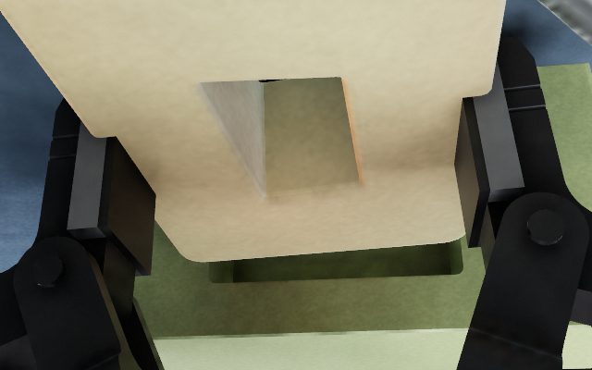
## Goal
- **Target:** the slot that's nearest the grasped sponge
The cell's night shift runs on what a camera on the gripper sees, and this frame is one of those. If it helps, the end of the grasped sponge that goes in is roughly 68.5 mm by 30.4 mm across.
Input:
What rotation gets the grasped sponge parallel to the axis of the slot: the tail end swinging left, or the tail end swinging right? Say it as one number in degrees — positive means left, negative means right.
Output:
0.8
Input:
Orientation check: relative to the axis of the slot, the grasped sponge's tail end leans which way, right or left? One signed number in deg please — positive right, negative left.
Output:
0.8
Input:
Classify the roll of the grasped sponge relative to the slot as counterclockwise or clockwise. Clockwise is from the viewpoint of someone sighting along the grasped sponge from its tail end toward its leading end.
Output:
Counterclockwise
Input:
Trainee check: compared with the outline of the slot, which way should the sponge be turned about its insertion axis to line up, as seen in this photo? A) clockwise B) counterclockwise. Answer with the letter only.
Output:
A
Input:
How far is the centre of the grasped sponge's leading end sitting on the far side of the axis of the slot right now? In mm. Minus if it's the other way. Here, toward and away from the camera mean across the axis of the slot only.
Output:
-3
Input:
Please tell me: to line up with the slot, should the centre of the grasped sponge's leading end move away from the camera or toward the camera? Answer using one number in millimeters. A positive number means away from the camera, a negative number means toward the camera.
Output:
3
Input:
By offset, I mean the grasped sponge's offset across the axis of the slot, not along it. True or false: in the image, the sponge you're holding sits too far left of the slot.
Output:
True
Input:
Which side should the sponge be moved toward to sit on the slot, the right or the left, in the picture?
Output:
right
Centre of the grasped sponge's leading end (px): (320, 198)
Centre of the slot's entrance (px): (332, 226)
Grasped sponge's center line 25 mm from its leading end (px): (311, 147)
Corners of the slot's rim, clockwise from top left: (214, 182), (452, 170), (464, 274), (207, 283)
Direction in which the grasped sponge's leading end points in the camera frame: [0.11, 0.46, 0.88]
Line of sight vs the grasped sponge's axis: 26.8 degrees
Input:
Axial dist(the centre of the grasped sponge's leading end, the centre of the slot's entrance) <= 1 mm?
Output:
No
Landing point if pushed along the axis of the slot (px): (328, 237)
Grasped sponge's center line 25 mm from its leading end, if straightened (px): (309, 147)
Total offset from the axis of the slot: 4 mm
